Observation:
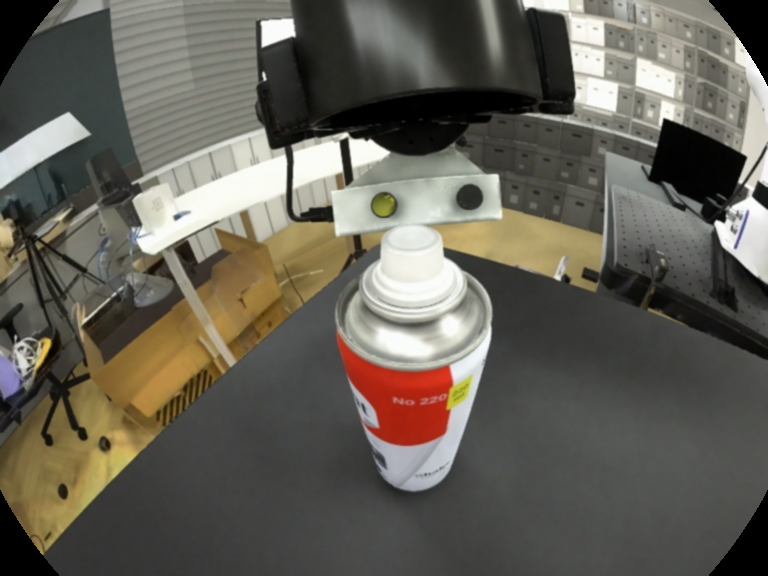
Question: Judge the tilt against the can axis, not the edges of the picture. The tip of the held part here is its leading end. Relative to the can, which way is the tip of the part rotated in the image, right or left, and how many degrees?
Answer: Right, 6 degrees
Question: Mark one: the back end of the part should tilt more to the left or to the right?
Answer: right
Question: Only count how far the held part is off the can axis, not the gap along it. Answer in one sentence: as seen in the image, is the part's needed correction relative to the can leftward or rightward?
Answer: Its needed correction is leftward.
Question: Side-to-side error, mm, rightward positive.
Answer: 4.6 mm
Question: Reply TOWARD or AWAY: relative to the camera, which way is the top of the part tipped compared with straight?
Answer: AWAY
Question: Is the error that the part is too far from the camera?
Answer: Yes
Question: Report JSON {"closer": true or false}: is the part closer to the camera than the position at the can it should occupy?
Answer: {"closer": false}
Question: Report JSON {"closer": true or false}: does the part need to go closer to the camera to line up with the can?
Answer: {"closer": true}
